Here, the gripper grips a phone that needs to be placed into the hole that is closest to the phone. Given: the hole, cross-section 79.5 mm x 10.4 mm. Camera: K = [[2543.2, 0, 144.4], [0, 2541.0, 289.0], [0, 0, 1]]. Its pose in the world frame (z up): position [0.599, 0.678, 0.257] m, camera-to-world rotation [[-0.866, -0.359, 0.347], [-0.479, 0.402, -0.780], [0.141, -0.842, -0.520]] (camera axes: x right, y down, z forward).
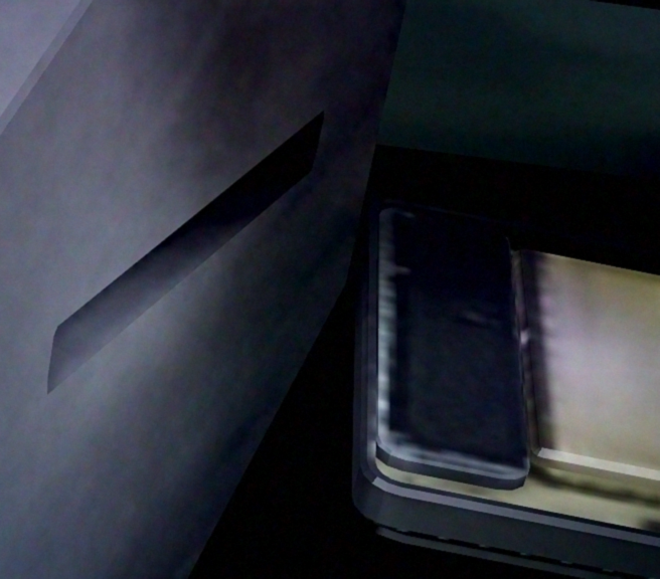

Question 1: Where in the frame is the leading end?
(356, 347)
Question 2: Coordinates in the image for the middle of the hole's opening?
(196, 241)
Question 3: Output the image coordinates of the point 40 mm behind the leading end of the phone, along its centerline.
(643, 404)
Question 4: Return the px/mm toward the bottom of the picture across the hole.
7.3
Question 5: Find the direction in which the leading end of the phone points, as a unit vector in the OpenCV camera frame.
[-0.98, -0.19, -0.02]
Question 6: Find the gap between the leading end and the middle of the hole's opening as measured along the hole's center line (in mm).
25 mm
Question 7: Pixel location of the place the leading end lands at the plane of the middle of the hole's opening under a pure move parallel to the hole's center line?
(194, 280)
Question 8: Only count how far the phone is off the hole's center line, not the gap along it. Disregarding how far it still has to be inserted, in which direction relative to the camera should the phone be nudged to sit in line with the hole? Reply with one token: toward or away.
toward
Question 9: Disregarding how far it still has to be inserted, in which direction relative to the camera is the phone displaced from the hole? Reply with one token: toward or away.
away
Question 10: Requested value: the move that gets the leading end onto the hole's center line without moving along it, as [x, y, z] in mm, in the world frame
[0.0, 1.7, 7.3]
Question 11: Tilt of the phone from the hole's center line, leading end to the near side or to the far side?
near side
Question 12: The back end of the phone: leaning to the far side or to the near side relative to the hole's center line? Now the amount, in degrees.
far side, 21.6 degrees
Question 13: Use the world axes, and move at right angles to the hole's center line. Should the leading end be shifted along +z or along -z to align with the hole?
+z
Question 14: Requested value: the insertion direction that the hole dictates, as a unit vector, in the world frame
[1.00, 0.00, 0.00]
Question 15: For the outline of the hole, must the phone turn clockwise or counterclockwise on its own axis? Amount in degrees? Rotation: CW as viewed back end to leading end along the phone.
counterclockwise, 1.5 degrees
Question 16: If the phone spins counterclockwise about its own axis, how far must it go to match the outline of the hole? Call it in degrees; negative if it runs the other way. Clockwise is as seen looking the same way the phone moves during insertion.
1.5
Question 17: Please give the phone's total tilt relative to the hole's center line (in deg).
24.1 degrees
